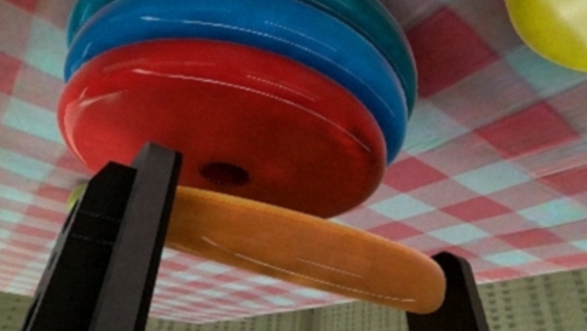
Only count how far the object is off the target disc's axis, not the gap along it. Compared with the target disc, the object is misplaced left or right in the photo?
Right
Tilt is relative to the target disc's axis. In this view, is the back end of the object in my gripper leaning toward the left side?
Yes
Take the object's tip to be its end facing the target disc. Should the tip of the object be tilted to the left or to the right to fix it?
The tip should be tilted to the left.
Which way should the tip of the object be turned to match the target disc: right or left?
Left
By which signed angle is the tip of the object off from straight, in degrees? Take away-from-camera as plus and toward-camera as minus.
-14°
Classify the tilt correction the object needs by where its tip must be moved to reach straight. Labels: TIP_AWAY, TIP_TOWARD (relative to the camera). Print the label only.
TIP_AWAY
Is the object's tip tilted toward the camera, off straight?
Yes.
